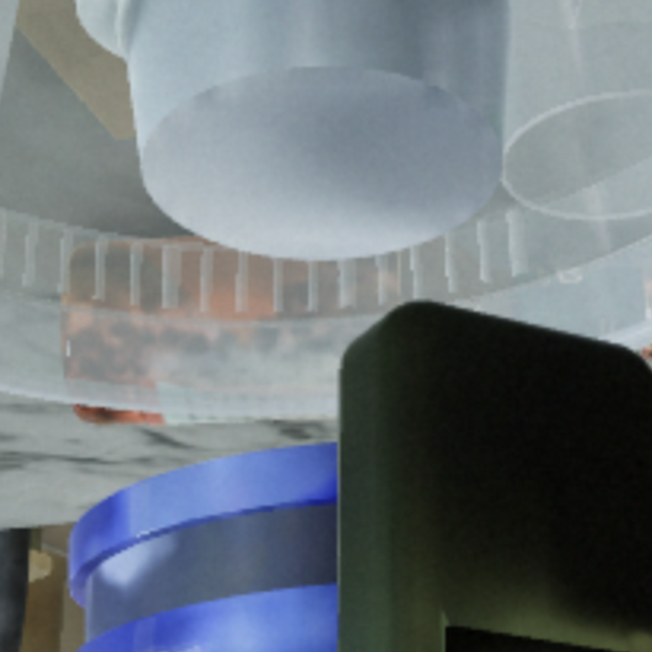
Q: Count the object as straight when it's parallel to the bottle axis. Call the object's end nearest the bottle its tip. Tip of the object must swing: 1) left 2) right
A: 2

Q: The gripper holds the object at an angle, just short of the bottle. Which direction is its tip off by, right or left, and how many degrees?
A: Left, 3 degrees

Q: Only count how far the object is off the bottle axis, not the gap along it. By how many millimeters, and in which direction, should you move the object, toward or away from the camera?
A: 3 mm toward the camera

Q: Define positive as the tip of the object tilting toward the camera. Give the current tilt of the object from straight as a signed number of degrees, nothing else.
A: 3

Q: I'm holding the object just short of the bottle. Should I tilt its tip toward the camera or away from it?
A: Away from the camera.
